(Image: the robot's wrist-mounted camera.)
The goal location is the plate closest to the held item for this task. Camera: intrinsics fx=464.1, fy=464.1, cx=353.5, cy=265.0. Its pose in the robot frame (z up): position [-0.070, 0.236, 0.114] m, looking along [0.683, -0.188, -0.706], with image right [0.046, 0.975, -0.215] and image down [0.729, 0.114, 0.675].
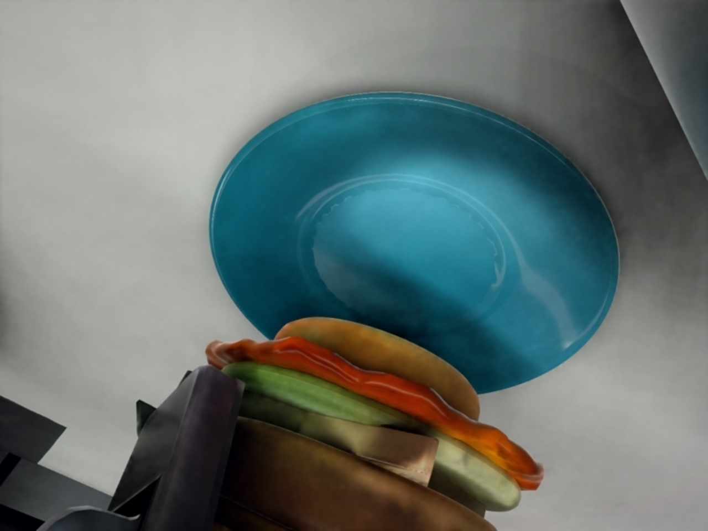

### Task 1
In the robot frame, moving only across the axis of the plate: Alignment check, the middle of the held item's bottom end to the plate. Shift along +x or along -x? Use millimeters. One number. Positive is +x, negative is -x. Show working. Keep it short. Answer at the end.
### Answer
Move right ≈ 0.7 mm, along [0.13, 0.99, 0.00]
Move to the far side ≈ -13.3 mm, along [0.99, -0.13, 0.00]
x: 0.7 × 0.13 + -13.3 × 0.99 = -13.1 mm
Answer: -13.1

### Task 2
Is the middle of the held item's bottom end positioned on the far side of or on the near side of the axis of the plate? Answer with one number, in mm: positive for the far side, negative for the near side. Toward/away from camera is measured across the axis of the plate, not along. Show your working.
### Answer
Leading end at [378, 365], plate at [397, 290]
Gap along the axis ≈ 14.3 mm
Pushed straight in, it lands at [387, 322]
Its miss has a component of 33.3 px to the far side
Scale that way ≈ 2.51 px/mm
Offset = 33.3 / 2.51 = 13.3 mm
Answer: +13.3

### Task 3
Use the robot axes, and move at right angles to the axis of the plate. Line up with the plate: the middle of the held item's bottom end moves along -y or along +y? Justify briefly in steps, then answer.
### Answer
Move right ≈ 0.7 mm, along [0.13, 0.99, 0.00]
Move to the far side ≈ -13.3 mm, along [0.99, -0.13, 0.00]
y: 0.7 × 0.99 + -13.3 × -0.13 = 2.4 mm
Answer: +y

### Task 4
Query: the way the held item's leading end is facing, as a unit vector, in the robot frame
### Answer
[-0.25, 0.15, -0.96]

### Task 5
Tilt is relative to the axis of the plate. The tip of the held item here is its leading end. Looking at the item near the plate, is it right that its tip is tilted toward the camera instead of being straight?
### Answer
Yes

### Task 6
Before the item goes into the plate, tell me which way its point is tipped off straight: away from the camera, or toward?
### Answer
Toward

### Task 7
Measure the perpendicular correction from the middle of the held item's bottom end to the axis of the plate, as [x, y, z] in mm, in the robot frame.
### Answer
[-13.1, 2.4, 0.0]
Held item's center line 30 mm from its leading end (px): [334, 489]
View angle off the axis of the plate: 47 degrees
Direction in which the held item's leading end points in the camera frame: [0.35, -0.81, 0.48]
